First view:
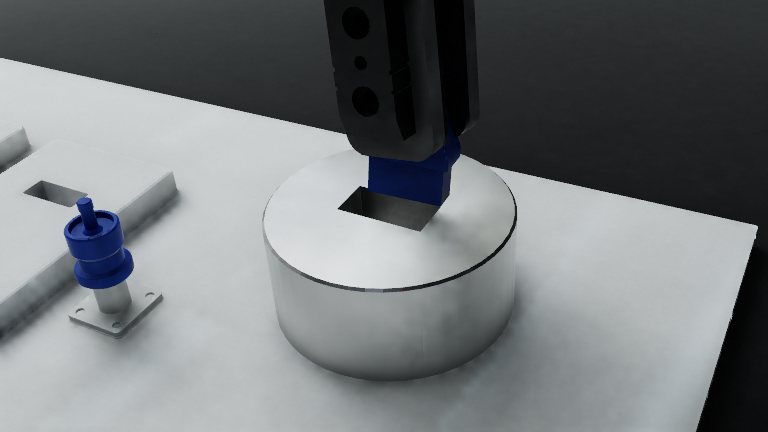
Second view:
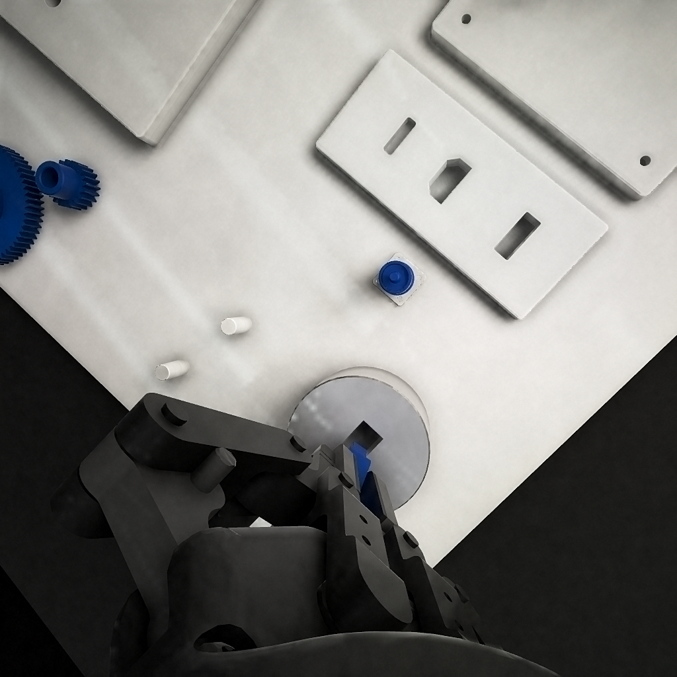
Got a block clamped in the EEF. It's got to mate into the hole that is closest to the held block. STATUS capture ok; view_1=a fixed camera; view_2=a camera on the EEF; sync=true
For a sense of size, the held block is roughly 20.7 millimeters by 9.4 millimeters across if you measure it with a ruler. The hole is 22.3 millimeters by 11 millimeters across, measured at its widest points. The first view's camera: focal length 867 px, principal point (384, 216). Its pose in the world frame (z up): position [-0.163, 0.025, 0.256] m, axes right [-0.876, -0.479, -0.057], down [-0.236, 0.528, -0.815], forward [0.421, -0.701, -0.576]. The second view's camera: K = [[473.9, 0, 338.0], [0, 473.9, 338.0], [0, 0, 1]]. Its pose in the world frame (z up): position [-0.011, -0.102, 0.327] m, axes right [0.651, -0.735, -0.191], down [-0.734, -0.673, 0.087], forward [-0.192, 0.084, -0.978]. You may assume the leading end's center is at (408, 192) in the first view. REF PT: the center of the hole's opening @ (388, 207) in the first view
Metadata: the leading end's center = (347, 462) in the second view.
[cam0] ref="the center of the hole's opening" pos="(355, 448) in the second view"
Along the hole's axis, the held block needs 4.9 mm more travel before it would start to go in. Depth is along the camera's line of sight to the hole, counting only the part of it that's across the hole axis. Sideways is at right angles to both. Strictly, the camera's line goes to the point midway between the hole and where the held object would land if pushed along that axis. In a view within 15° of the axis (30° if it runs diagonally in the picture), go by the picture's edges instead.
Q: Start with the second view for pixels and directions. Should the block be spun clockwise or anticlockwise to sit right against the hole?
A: clockwise
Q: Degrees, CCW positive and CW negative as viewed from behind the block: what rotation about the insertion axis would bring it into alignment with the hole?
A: -7°
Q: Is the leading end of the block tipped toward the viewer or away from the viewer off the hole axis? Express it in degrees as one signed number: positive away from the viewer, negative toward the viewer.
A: -4
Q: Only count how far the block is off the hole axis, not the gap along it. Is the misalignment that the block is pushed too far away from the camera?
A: Yes
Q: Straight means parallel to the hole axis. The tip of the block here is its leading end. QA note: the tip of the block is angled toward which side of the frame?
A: Left
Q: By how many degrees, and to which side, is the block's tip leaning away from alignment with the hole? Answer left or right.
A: 7 degrees, left
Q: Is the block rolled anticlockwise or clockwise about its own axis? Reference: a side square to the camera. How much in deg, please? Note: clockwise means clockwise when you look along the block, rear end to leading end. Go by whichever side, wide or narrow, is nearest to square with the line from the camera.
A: clockwise, 24°
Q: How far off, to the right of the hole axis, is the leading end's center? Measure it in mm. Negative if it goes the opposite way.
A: -0.2
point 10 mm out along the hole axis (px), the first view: (386, 172)
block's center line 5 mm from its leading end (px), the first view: (409, 173)
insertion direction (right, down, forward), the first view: [0.06, 0.82, 0.58]
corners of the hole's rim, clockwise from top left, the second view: (363, 420), (383, 438), (347, 476), (328, 457)
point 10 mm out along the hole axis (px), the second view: (351, 456)
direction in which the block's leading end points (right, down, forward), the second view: [0.10, -0.20, 0.97]
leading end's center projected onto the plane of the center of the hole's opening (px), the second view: (349, 458)
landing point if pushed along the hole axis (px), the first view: (409, 210)
